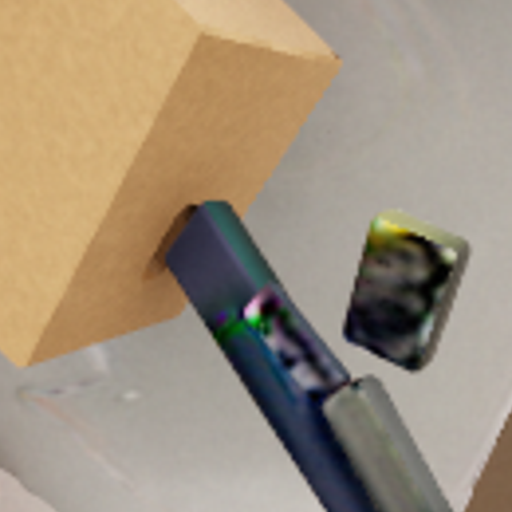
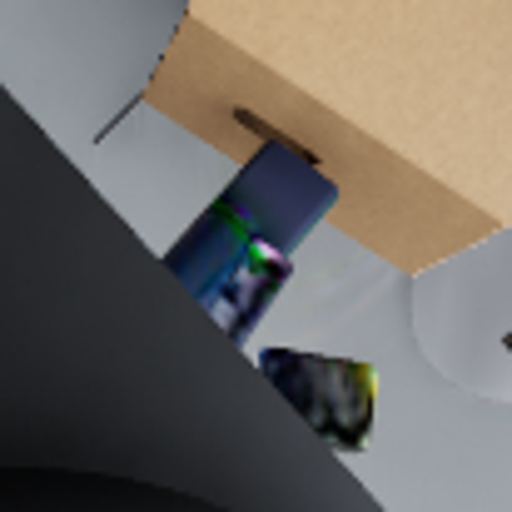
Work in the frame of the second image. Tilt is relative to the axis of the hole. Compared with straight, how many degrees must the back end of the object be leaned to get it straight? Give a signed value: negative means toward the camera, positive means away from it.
+10.2°
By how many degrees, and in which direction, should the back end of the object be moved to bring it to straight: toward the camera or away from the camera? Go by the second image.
10.2°, away from the camera
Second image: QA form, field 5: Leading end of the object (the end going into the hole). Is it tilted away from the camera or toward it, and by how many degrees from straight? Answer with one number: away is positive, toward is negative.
10.2°
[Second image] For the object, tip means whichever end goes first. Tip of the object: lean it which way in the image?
Left
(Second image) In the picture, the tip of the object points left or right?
right
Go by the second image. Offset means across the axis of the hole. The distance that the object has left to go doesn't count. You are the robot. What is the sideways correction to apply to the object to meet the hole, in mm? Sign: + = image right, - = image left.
-6.1 mm
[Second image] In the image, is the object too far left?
No
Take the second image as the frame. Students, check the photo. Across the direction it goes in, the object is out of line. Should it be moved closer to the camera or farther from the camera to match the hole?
Farther
